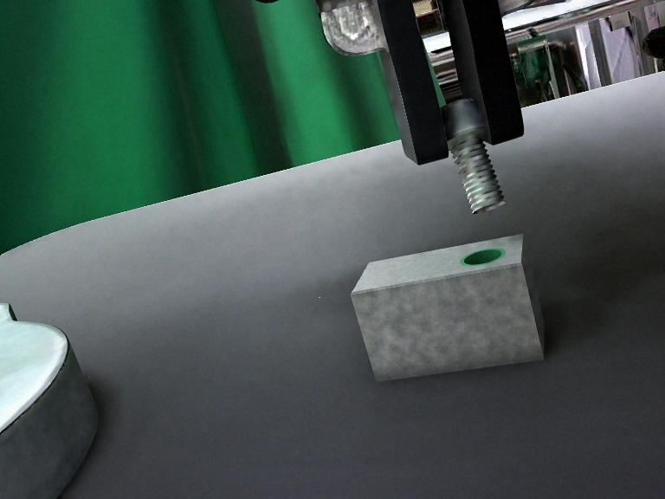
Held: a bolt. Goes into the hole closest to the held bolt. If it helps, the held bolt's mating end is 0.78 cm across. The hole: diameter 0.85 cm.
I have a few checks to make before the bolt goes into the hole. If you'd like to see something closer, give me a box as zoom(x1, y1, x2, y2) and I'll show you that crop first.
zoom(330, 60, 580, 310)
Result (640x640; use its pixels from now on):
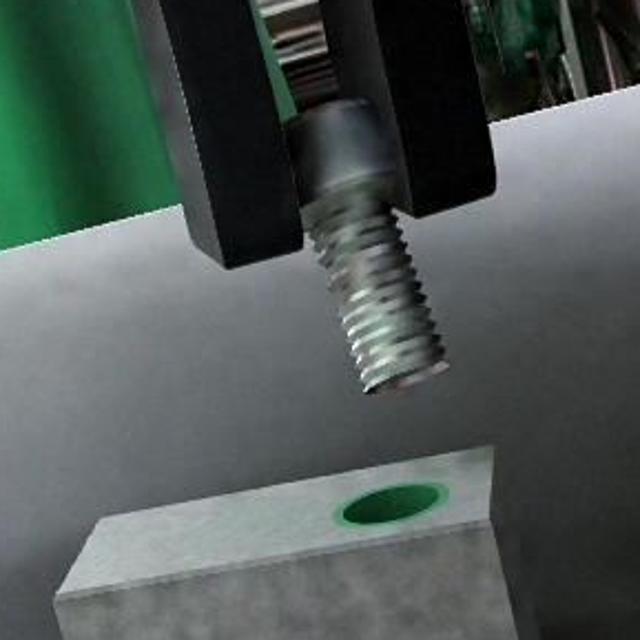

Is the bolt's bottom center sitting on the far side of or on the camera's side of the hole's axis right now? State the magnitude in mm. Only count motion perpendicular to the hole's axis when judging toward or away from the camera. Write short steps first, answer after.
Bottom at [407, 378], hole at [390, 504]
Gap along the axis ≈ 9.8 mm
Pushed straight in, it lands at [432, 481]
Its miss has a component of 12.9 px away from the camera
Scale that way ≈ 3.72 px/mm
Offset = 12.9 / 3.72 = 3.5 mm
Answer: Far side, 3.5 mm

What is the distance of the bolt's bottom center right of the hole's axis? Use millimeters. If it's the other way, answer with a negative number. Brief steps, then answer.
Bottom at [407, 378], hole at [390, 504]
Gap along the axis ≈ 9.8 mm
Pushed straight in, it lands at [432, 481]
Its miss has a component of 45.6 px right
Scale that way ≈ 11.59 px/mm
Offset = 45.6 / 11.59 = 3.9 mm
Answer: 3.9

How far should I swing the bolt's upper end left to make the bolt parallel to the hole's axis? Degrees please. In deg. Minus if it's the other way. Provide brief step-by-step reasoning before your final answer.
Bottom at [407, 378]
20 mm back along its center line: [331, 169]
If it were straight, that would be at [355, 156]
The difference has a component of 25.0 px left
At about 11.78 px/mm, that's 25.0 / 11.78 = 2.1 mm
Its upper end leans asin(2.1 / 20) = 6° that way, so its bottom points right
Answer: -6

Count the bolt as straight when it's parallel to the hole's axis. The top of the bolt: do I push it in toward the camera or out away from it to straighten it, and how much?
In toward the camera, 25 degrees

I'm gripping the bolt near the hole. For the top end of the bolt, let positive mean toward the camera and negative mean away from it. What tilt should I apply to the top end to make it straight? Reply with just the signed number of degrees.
25
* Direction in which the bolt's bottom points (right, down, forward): [0.30, 0.94, -0.17]
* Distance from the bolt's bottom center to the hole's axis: 5.2 mm
